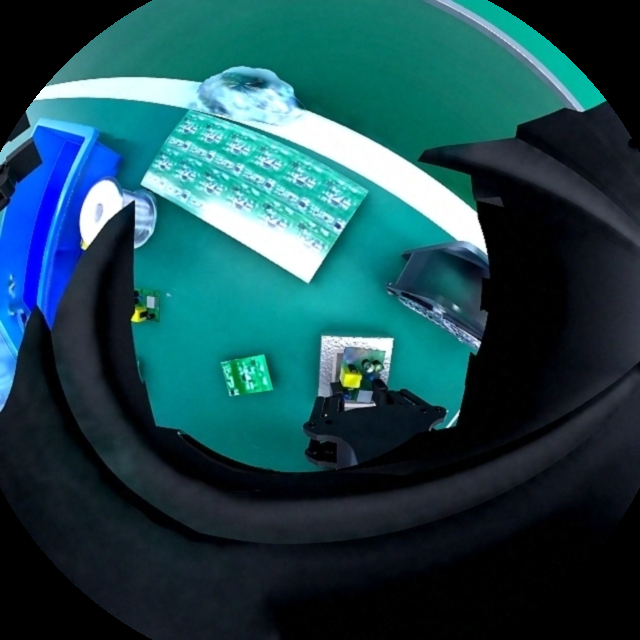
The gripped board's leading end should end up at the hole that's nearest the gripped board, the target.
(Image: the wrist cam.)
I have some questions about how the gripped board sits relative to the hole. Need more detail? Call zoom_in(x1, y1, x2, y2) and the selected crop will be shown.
zoom_in(300, 280, 450, 430)
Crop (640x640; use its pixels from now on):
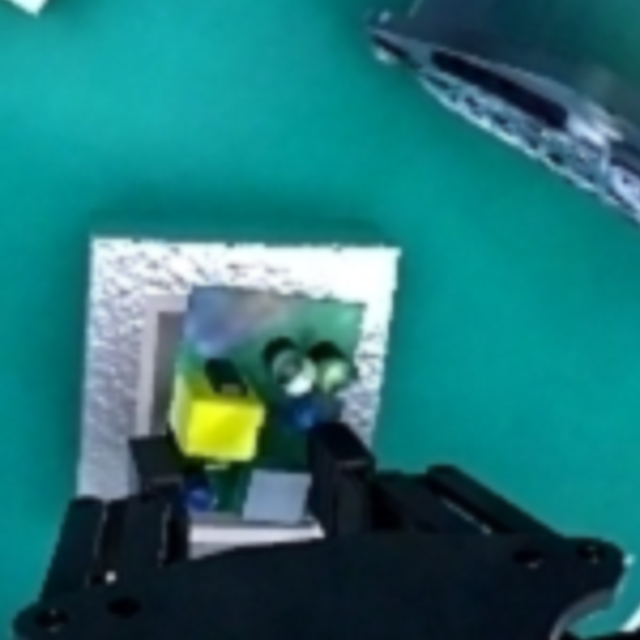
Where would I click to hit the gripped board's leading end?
[257, 406]
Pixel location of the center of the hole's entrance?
[240, 426]
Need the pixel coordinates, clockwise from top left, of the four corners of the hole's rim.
[158, 311], [343, 317], [314, 528], [142, 525]
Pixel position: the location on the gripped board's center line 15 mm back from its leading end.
[275, 435]
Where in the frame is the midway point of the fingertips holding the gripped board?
[239, 473]
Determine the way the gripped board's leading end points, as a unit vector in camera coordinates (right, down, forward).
[-0.08, -0.16, 0.98]
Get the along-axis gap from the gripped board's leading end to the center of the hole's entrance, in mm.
14 mm
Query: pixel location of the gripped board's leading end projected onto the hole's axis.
[249, 455]
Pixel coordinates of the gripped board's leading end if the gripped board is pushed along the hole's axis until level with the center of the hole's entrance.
[247, 379]
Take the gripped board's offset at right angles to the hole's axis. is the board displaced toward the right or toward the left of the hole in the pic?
toward the right
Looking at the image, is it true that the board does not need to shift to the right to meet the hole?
Yes
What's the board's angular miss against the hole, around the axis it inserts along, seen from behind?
6 degrees clockwise
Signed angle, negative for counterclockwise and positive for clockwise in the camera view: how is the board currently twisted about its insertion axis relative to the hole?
6°
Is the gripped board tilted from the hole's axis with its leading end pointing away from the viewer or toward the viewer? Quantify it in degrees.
0 degrees
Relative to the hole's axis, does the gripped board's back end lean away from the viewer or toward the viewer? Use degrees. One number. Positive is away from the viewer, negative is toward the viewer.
0
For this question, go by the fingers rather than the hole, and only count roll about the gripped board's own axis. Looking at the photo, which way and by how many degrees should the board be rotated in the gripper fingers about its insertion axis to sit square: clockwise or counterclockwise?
counterclockwise, 10°
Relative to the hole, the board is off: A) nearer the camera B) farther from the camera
A
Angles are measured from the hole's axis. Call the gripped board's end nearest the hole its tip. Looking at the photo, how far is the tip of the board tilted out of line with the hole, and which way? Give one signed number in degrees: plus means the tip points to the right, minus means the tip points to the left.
-6°
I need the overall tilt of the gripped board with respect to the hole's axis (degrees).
6 degrees
